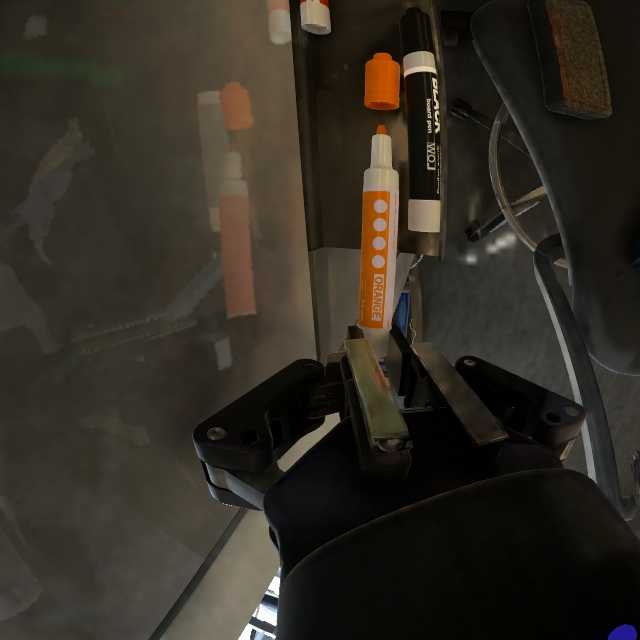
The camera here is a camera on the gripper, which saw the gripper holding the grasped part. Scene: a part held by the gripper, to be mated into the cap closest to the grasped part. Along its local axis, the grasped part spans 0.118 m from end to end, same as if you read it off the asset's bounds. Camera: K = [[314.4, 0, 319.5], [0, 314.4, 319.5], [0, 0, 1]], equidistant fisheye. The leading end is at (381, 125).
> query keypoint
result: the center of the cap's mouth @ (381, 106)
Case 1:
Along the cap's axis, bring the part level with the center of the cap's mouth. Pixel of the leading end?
(382, 102)
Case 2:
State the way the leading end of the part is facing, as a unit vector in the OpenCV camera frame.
[0.03, -0.97, -0.24]
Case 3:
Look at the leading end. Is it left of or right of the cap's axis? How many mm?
Right, 0.2 mm
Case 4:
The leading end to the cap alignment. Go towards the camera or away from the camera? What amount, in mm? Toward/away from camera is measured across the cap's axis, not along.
Away, 7.0 mm
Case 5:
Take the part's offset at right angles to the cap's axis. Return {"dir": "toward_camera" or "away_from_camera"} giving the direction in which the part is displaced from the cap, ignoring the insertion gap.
{"dir": "toward_camera"}
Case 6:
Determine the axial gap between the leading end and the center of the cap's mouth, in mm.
12.4 mm
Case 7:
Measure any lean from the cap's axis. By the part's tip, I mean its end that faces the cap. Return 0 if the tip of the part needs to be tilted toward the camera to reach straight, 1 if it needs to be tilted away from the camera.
0
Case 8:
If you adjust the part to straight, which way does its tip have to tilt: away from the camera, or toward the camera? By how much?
Toward the camera, 10 degrees
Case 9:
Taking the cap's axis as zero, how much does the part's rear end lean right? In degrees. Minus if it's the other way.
2
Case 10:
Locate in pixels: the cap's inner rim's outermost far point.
(381, 109)
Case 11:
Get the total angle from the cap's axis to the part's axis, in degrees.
11°
